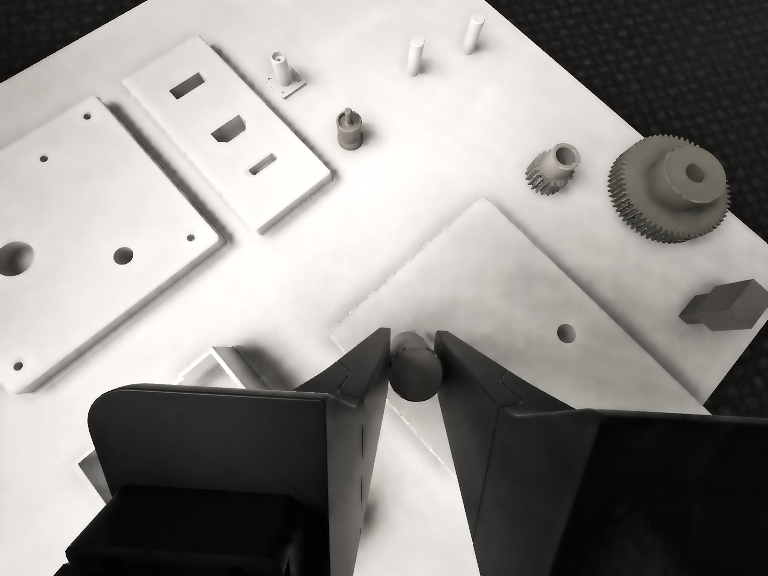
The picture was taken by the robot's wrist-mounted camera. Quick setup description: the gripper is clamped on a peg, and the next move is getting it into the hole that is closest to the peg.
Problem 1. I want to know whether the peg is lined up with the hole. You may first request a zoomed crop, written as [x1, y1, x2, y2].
[340, 290, 450, 400]
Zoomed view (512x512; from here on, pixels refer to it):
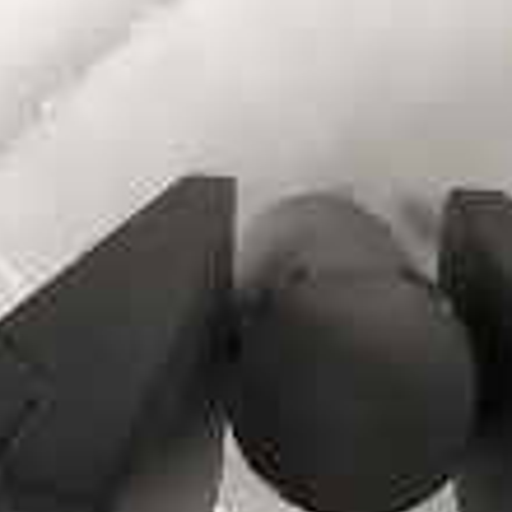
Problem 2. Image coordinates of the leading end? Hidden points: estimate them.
[315, 277]
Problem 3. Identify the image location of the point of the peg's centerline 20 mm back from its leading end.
[327, 311]
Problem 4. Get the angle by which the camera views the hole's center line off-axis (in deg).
9
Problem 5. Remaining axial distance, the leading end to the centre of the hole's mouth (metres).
Hard to tell from nearly end-on: roughly 0.0000 to 0.0120 m. A side view would help.
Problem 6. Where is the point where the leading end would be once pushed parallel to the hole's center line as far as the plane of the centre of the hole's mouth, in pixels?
[311, 277]
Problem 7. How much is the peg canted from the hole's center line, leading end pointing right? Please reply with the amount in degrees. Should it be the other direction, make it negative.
5
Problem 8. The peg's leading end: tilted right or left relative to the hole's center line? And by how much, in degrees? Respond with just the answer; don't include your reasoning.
5 degrees right
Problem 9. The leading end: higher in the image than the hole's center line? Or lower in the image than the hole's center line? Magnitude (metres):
0.0002 m lower
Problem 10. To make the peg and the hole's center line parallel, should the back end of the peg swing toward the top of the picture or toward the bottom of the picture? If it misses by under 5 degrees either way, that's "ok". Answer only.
Up
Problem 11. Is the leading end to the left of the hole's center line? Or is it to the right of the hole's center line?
Left
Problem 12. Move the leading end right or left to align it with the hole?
Right
